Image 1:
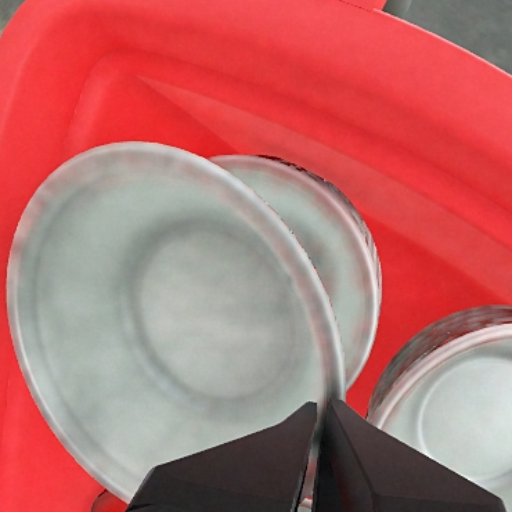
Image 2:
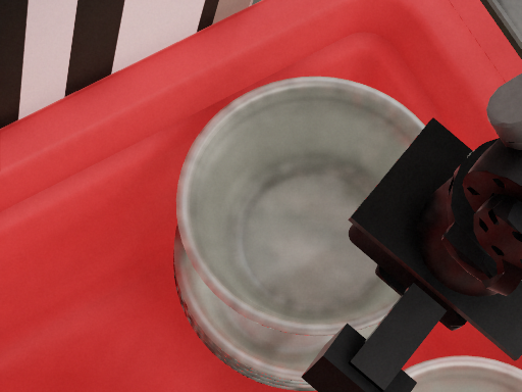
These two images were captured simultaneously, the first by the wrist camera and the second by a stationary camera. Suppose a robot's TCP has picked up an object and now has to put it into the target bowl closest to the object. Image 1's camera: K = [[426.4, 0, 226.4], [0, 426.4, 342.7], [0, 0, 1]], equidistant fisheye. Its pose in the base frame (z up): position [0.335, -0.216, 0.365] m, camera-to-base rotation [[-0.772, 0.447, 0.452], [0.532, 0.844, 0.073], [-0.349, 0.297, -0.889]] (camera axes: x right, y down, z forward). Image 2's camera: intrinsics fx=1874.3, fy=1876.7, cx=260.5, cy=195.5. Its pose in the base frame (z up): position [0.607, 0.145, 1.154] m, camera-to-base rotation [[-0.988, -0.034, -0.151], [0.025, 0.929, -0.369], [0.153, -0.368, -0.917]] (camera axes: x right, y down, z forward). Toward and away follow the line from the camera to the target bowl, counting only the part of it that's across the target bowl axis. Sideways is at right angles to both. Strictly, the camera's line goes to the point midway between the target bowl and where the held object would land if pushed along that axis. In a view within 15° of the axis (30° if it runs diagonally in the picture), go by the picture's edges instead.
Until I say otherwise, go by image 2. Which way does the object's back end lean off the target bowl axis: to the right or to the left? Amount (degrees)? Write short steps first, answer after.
Leading end at [313, 239]
50 mm back along its center line: [316, 205]
If it were straight, that would be at [330, 206]
The difference has a component of 13.4 px to the left
At about 1.89 px/mm, that's 13.4 / 1.89 = 7.1 mm
Its back end leans asin(7.1 / 50) = 8° that way, so its leading end points to the right
Answer: 8 degrees left
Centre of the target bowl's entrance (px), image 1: [229, 304]
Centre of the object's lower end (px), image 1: [209, 317]
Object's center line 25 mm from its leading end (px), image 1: [178, 336]
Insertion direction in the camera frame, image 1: [0.35, -0.30, 0.89]
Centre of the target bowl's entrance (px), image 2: [303, 255]
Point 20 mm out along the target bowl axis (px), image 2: [309, 243]
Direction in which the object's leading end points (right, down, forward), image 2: [0.00, 0.39, 0.92]
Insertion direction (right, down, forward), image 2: [-0.15, 0.37, 0.92]
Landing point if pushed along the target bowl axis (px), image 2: [304, 256]
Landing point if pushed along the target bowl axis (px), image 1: [230, 304]

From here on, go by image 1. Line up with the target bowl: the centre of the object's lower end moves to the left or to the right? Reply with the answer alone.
Left

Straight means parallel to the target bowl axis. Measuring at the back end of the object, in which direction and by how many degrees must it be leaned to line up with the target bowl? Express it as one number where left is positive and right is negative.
-8°

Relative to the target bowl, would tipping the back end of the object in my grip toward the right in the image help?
Yes
